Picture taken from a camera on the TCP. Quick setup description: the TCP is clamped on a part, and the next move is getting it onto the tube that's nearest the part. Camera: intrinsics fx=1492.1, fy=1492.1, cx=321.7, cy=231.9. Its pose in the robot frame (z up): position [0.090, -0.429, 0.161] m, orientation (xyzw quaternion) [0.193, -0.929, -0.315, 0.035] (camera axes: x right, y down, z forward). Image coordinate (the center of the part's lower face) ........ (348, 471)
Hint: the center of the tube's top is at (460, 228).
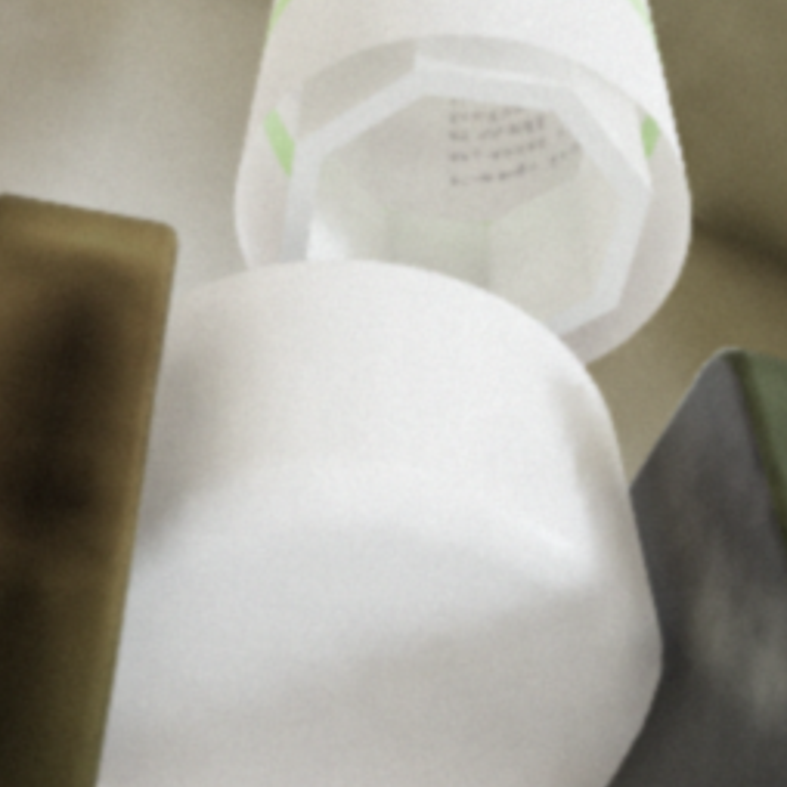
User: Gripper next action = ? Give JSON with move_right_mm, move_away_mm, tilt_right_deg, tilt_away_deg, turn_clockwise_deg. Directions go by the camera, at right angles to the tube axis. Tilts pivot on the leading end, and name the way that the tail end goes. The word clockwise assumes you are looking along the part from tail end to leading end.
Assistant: {"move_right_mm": 5.3, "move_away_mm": -3.4, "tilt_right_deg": -3, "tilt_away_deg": 4, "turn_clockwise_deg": 0}
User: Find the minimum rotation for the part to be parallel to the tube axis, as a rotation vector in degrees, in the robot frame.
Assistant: [-5, 1, 0]
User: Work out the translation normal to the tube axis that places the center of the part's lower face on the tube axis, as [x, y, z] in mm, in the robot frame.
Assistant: [-3.5, -5.2, 0.0]
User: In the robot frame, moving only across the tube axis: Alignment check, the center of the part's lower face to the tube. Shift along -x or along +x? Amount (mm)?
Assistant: -x, 3.5 mm
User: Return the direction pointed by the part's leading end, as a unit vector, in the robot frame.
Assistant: [0.02, 0.08, -1.00]
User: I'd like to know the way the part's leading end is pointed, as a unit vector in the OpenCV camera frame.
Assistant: [0.01, -0.55, 0.84]
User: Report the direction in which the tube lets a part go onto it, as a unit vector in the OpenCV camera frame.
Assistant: [0.06, -0.60, 0.80]
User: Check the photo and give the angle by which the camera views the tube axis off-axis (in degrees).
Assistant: 37 degrees
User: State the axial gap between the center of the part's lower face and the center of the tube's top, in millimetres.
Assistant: 14.3 mm
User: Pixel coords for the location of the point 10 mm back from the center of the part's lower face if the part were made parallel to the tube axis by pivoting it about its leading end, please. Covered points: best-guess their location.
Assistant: (337, 651)
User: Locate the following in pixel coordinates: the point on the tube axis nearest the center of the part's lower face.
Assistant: (466, 421)
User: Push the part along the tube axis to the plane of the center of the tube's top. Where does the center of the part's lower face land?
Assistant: (359, 277)
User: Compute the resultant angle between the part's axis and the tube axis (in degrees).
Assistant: 5 degrees
